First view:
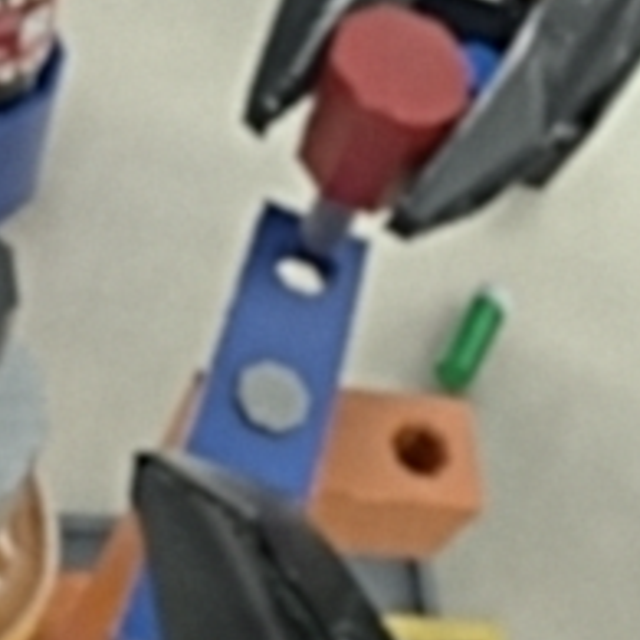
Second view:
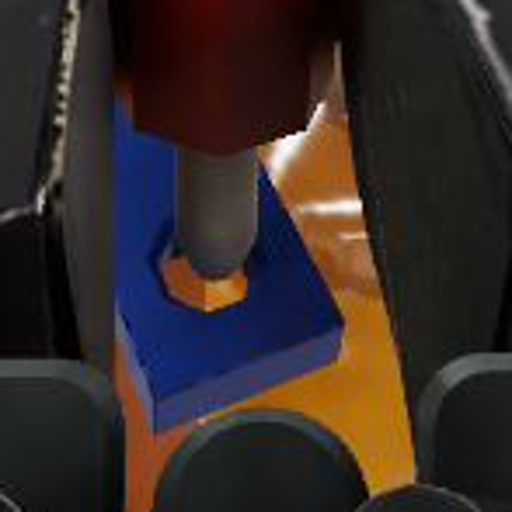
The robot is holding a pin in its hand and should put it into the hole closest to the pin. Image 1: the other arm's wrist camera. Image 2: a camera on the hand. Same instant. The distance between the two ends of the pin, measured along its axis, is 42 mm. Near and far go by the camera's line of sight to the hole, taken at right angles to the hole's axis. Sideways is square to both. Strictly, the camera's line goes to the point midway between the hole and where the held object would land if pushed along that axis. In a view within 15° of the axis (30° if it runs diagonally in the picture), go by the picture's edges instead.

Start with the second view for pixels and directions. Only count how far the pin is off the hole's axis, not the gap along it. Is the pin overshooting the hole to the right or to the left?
right
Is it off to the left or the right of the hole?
right
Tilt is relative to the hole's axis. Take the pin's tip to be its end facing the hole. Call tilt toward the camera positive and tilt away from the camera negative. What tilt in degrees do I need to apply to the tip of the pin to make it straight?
-9°
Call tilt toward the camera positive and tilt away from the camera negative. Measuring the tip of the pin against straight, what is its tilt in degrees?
+9°
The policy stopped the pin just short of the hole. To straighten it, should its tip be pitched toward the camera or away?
Its tip should be pitched away from the camera.
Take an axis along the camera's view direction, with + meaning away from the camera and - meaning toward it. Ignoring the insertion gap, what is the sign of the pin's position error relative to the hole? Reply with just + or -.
-
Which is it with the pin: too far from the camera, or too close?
Too close to the camera, 2.1 mm.
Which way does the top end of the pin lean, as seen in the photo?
Left
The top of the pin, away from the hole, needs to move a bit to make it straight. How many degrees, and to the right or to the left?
2° to the right
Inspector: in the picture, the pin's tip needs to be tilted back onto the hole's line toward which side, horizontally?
Left
